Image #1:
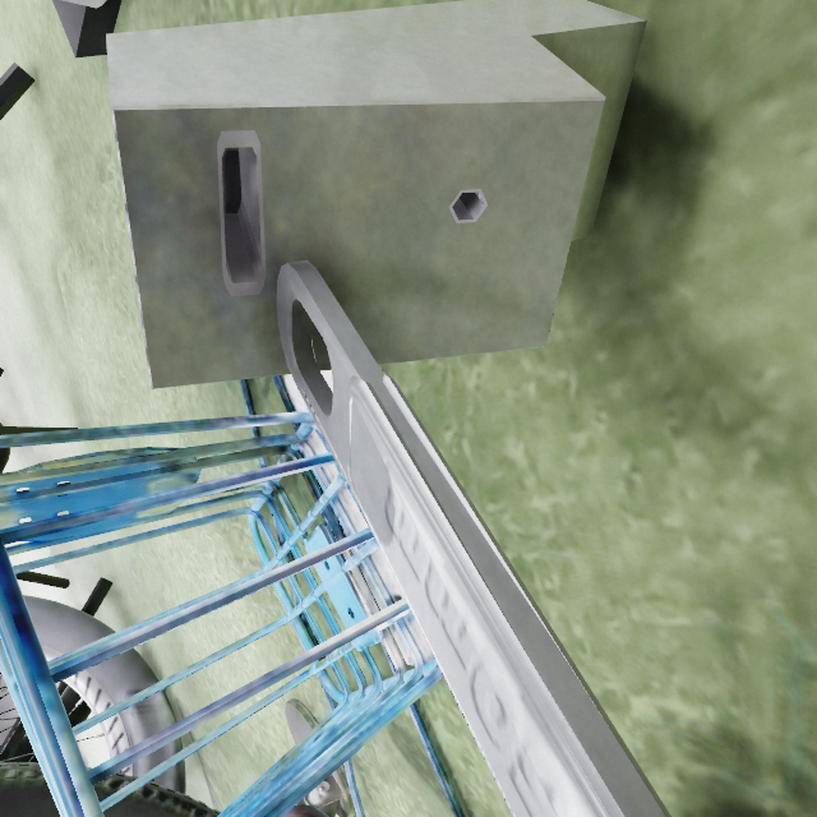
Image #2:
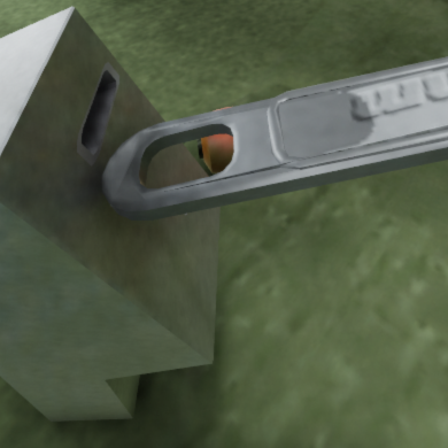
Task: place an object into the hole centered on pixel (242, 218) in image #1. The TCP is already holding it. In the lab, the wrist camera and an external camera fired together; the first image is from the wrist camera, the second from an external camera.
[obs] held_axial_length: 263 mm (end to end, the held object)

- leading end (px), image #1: (285, 295)
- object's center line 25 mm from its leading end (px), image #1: (331, 374)
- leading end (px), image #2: (106, 178)
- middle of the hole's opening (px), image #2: (100, 109)
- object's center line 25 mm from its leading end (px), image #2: (210, 156)
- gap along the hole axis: 0.7 mm
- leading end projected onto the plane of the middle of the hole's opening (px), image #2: (103, 179)
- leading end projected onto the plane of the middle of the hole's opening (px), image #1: (285, 293)

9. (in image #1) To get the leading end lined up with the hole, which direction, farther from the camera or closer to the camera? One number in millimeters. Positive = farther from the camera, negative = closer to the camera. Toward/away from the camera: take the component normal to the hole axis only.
-17.1

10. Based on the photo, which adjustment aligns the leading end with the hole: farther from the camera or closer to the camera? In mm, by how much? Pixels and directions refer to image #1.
17.1 mm closer

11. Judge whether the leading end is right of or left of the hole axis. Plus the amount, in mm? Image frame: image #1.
3.4 mm right

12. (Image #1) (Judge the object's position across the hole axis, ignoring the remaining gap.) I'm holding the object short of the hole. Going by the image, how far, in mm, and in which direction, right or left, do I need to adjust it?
3.4 mm, left

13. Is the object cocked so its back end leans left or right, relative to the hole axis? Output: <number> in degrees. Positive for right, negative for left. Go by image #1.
7

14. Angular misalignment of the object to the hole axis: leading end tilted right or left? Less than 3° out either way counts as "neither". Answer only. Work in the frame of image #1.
left

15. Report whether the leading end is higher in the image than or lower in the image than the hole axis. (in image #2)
lower

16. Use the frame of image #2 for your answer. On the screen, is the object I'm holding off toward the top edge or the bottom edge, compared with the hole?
bottom
